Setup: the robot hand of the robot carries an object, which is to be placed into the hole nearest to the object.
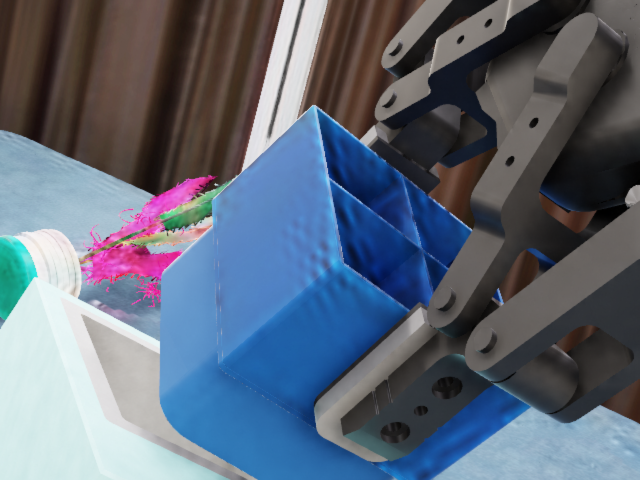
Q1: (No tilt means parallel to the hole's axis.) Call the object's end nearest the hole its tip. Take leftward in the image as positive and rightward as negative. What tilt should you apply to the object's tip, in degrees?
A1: -14°
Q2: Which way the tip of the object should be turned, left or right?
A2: It should be turned to the right.
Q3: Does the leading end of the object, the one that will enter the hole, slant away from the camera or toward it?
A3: away
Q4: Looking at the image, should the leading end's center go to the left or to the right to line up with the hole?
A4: left
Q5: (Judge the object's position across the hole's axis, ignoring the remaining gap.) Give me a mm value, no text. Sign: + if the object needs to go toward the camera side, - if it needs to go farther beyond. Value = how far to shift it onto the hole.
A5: -13
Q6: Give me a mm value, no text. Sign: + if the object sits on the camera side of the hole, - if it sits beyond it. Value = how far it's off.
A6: 13
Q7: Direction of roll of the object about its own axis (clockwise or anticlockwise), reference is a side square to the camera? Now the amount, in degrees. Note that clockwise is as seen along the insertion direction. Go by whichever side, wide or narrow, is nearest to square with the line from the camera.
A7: anticlockwise, 35 degrees
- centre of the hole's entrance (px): (203, 413)
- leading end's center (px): (250, 391)
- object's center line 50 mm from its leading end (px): (392, 272)
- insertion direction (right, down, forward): [-0.56, 0.82, 0.09]
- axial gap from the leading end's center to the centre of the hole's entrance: 15 mm
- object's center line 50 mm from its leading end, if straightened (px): (361, 228)
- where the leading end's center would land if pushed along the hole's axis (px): (217, 439)
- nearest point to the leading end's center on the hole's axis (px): (235, 366)
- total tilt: 22 degrees
